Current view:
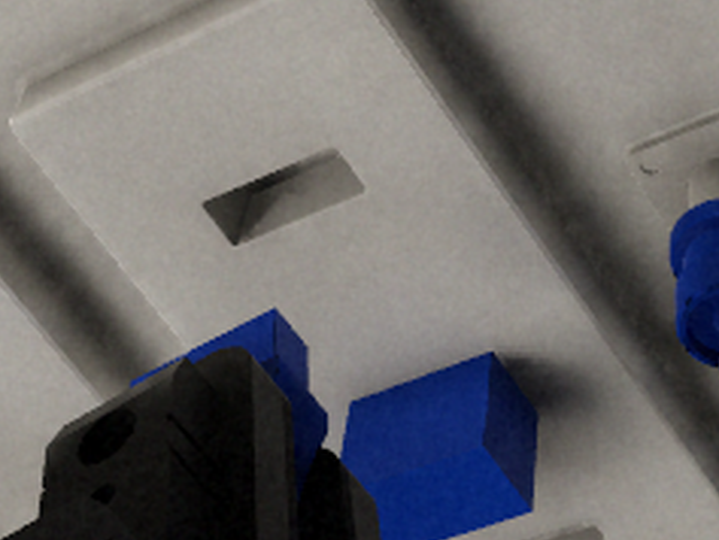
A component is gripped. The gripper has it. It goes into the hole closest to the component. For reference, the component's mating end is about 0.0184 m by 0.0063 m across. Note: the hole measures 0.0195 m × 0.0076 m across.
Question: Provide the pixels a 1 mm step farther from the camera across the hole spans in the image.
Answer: 6.5
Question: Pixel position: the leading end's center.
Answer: (218, 365)
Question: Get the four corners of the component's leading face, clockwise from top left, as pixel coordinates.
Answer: (129, 381), (275, 306), (308, 347), (163, 421)
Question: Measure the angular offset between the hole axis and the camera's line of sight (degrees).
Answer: 39°
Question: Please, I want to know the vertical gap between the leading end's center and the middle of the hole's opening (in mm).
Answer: 35 mm
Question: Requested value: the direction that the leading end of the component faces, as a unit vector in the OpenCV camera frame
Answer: [0.03, -0.46, 0.89]
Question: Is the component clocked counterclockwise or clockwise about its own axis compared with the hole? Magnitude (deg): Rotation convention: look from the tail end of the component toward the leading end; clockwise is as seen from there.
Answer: 0°
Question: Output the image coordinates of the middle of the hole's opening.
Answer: (283, 198)
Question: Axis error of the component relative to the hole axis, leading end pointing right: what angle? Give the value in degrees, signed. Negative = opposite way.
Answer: -8
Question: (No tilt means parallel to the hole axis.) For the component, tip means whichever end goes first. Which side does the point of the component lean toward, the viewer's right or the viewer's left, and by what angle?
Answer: The viewer's left, 8°
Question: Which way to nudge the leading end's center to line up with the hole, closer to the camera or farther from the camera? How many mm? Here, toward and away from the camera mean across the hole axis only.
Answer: farther, 4 mm
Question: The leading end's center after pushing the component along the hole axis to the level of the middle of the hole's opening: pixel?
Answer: (271, 165)
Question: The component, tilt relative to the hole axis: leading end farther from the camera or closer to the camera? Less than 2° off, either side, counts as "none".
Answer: farther
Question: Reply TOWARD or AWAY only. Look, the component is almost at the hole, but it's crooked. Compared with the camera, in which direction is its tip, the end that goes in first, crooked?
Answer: AWAY
